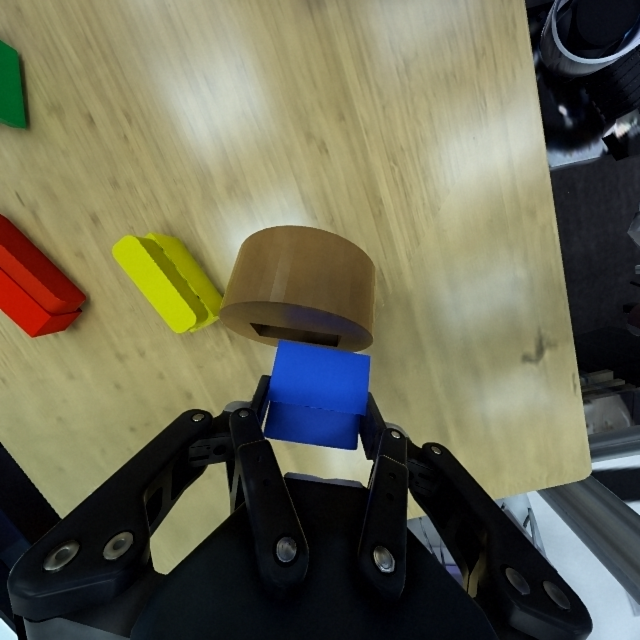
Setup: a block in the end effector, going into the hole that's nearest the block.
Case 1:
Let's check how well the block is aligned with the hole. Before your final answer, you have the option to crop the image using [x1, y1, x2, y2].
[140, 250, 420, 530]
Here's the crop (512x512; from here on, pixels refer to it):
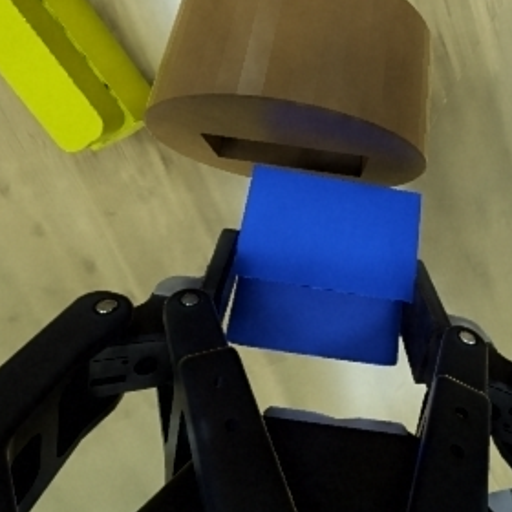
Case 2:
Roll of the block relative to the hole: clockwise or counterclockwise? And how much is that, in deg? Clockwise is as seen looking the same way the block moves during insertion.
5° clockwise
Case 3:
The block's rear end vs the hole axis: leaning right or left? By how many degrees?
0°
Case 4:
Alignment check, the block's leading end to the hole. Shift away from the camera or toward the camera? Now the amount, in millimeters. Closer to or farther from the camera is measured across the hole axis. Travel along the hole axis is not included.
Hard to tell from this view: somewhere between 12.0 mm toward and 0.0 mm. A closer look or another angle would help.
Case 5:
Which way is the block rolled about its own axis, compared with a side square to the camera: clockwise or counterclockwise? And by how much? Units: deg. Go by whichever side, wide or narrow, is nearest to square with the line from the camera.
6° clockwise
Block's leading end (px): (333, 187)
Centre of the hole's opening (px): (286, 157)
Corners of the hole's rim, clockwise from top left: (198, 132), (369, 156), (360, 177), (218, 157)
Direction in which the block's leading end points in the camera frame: [0.15, -0.93, 0.35]
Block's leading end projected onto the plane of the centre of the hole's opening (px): (336, 166)
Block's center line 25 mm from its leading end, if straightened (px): (325, 250)
